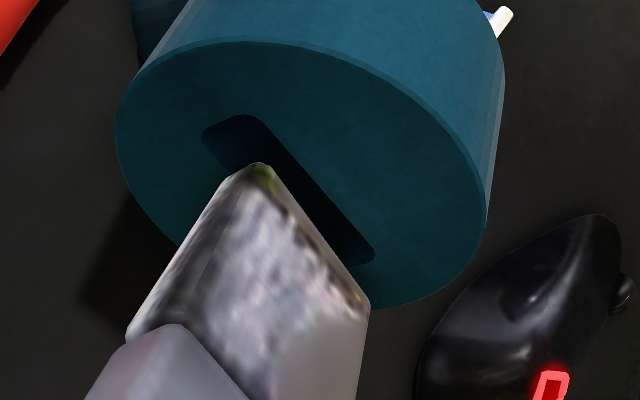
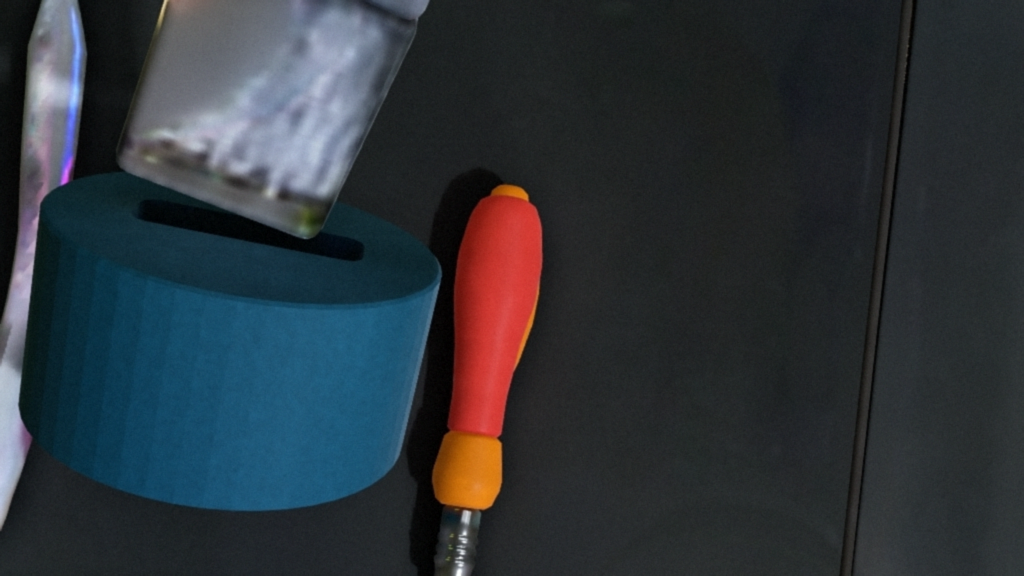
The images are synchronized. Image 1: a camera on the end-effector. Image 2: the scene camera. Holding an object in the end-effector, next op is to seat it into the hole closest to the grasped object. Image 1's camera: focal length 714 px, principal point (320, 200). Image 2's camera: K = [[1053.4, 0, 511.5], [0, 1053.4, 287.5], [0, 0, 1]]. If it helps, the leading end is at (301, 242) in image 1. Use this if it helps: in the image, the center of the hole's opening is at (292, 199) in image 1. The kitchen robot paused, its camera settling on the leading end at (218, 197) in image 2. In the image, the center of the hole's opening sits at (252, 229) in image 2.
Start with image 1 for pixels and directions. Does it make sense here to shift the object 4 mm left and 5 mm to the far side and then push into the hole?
No. That move goes the wrong way. Swing the object's back end 18.9 degrees to the far side, pivoting on its leading end. Move the object 4 mm left and 5 mm to the near side. Then slide it straight in.
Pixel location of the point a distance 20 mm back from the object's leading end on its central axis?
(278, 307)
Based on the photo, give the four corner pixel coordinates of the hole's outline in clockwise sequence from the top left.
(192, 134), (250, 108), (382, 259), (325, 273)
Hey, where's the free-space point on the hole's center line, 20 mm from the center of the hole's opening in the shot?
(258, 285)
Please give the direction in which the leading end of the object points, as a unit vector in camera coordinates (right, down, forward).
[0.17, -0.48, 0.86]
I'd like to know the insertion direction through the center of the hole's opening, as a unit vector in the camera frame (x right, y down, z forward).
[0.26, -0.72, 0.65]
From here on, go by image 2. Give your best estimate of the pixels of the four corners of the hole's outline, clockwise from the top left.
(144, 196), (365, 240), (363, 263), (126, 217)
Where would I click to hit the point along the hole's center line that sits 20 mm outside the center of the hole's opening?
(270, 121)
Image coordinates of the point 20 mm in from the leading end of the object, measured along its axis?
(255, 103)
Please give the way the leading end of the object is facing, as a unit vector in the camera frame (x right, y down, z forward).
[-0.45, 0.75, 0.48]
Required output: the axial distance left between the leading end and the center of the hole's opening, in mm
4
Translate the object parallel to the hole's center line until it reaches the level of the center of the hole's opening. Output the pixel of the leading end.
(214, 219)
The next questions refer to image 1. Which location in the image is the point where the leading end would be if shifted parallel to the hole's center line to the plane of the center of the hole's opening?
(308, 225)
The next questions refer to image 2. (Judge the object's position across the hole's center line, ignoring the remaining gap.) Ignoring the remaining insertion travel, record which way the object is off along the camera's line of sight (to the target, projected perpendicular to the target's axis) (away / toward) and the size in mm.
Away, 2 mm
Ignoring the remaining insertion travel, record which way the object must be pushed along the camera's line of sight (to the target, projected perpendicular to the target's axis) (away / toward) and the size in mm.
Toward, 2 mm
